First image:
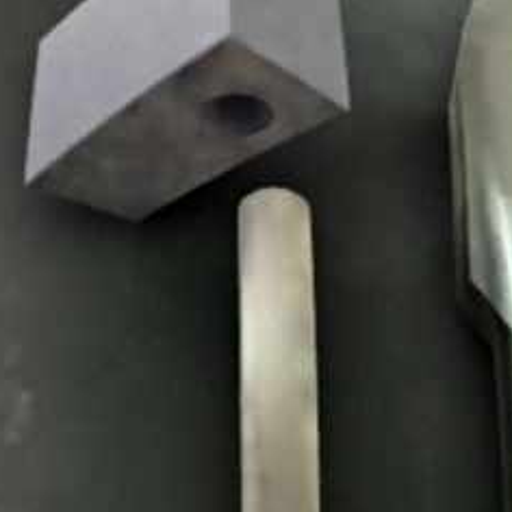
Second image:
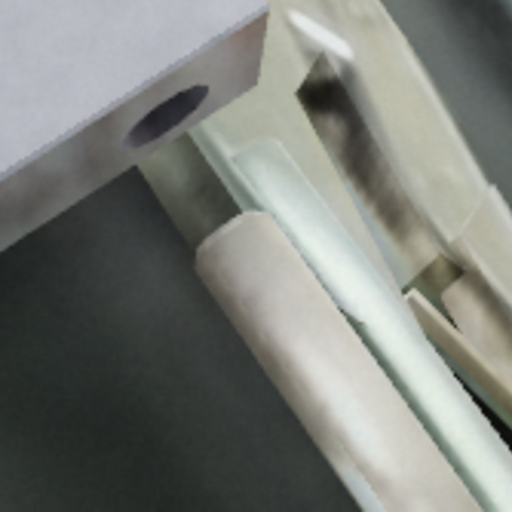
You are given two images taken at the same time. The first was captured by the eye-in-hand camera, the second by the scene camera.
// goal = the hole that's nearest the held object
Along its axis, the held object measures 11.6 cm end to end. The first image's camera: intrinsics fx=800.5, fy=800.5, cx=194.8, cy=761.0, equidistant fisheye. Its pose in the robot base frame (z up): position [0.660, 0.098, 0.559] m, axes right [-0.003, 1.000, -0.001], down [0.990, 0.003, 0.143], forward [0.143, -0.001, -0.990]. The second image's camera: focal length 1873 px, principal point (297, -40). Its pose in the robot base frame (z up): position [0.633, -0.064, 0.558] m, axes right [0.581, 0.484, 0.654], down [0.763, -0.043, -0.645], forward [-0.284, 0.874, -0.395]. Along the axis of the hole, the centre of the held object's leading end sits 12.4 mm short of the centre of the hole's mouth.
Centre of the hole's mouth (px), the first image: (236, 115)
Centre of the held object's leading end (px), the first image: (273, 201)
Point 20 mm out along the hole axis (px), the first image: (238, 224)
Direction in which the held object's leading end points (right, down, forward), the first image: [0.00, -0.99, -0.15]
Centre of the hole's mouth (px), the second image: (166, 116)
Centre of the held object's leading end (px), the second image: (225, 231)
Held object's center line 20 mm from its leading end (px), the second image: (332, 384)
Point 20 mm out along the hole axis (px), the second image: (274, 268)
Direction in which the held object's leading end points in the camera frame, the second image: [-0.58, -0.77, 0.28]
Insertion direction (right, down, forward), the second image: [-0.58, -0.76, 0.28]
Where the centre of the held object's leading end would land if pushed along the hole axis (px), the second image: (161, 141)
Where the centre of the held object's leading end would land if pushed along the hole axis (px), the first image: (271, 137)
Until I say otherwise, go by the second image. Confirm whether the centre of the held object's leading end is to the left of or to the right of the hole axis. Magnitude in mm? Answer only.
2.0 mm left
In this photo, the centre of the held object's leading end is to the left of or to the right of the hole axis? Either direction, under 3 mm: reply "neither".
neither
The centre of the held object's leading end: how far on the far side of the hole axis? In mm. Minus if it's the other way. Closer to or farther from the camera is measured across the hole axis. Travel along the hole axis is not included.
7.5
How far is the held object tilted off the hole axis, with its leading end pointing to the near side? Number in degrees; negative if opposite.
0.3
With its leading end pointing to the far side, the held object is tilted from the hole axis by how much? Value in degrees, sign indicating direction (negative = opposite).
-0.3
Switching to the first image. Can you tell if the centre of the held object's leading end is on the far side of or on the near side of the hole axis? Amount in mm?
5.9 mm to the far side
